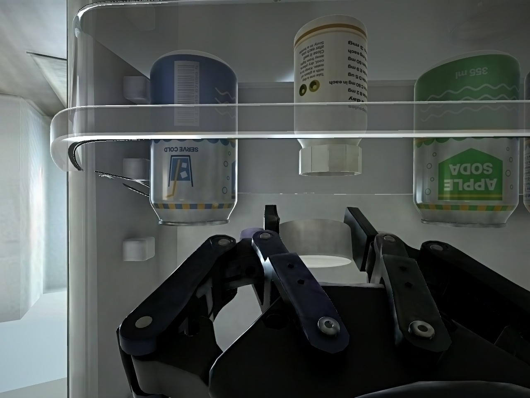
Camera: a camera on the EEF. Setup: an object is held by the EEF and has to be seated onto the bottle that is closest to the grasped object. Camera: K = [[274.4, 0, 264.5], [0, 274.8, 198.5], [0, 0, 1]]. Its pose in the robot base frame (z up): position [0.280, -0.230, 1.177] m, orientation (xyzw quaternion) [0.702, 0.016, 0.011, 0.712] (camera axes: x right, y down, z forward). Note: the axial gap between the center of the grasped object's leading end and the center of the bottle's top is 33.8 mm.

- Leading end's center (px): [311, 230]
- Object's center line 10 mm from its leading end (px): [311, 247]
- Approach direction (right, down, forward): [0.01, -1.00, -0.01]
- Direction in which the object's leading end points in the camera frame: [0.03, -0.93, 0.37]
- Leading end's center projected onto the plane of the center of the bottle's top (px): [311, 172]
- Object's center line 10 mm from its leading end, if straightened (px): [311, 247]

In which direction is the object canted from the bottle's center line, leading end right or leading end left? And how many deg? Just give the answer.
3° left

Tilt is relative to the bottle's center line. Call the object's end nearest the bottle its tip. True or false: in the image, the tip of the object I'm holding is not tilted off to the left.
False

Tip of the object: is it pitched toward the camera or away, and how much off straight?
Away, 23°

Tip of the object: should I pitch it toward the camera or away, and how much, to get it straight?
Toward, 23°

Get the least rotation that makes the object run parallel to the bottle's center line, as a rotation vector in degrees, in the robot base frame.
[23, 2, 0]

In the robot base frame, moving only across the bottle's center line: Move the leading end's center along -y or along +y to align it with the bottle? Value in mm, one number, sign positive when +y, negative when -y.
-11.6

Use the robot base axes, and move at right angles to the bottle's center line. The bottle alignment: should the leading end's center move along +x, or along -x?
+x
